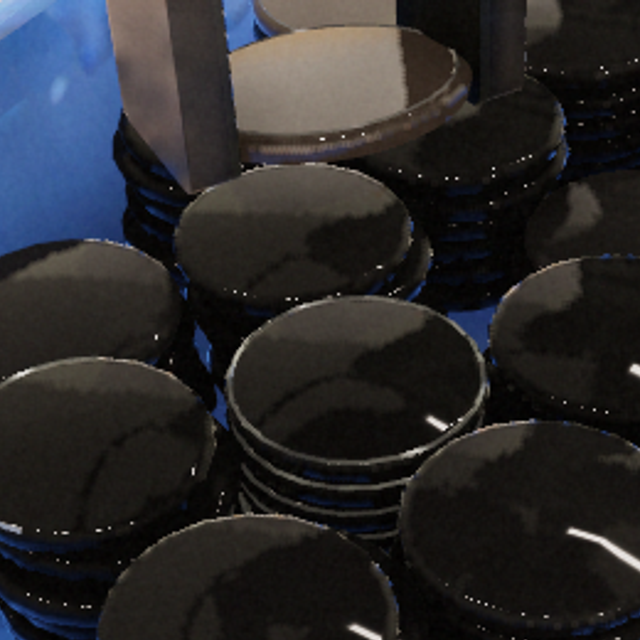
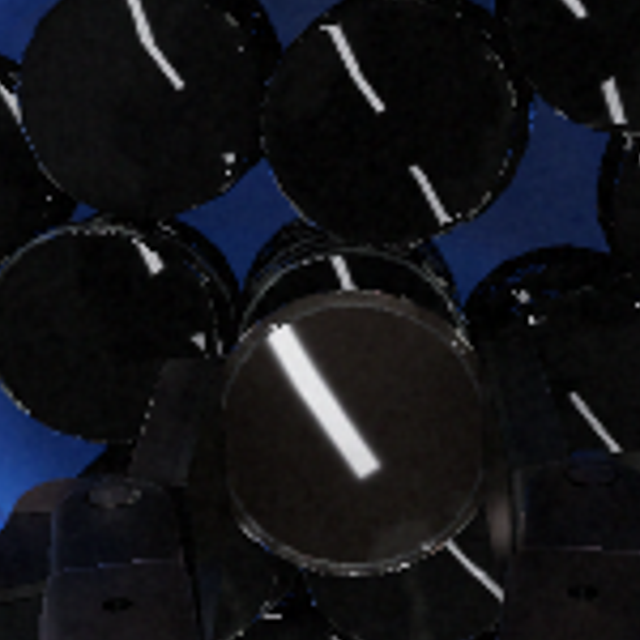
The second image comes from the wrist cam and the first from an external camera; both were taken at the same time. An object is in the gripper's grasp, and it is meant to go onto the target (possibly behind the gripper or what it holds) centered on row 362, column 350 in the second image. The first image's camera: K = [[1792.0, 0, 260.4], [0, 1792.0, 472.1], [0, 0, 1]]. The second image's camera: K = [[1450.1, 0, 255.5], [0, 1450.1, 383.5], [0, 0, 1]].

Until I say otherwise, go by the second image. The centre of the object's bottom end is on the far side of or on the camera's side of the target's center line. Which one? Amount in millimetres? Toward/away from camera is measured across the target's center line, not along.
5.6 mm to the camera's side
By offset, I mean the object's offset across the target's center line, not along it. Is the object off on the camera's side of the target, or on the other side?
the camera's side
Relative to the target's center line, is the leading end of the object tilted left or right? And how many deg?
0°
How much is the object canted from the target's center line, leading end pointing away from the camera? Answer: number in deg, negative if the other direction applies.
+10
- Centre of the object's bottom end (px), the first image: [324, 101]
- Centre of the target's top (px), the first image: [355, 368]
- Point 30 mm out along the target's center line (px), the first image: [347, 186]
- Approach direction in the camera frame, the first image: [0.07, 0.72, 0.69]
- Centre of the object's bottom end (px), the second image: [351, 431]
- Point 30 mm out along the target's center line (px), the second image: [353, 442]
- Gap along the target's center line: 39.4 mm
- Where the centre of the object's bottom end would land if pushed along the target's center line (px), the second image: [348, 328]
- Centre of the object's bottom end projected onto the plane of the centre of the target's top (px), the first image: [336, 345]
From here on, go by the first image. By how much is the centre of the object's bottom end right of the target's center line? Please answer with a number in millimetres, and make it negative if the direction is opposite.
-2.4
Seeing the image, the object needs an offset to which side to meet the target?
The right
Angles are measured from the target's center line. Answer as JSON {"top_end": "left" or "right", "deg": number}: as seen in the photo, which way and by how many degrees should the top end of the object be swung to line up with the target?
{"top_end": "right", "deg": 4}
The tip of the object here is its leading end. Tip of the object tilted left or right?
Right
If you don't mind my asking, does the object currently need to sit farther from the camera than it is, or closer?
closer
